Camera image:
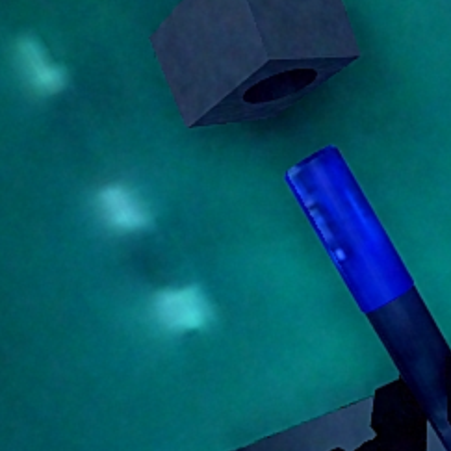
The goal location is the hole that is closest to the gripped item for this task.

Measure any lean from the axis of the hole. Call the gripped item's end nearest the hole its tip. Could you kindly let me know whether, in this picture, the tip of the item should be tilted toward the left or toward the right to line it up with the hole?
The tip should be tilted toward the right.
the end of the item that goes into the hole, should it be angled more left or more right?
right
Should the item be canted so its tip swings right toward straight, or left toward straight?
Right
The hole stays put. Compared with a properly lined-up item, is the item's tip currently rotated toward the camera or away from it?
The tip is rotated 6° toward the camera.
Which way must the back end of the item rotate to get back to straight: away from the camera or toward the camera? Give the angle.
Toward the camera, 6°
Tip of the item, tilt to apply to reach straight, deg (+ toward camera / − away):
-6°
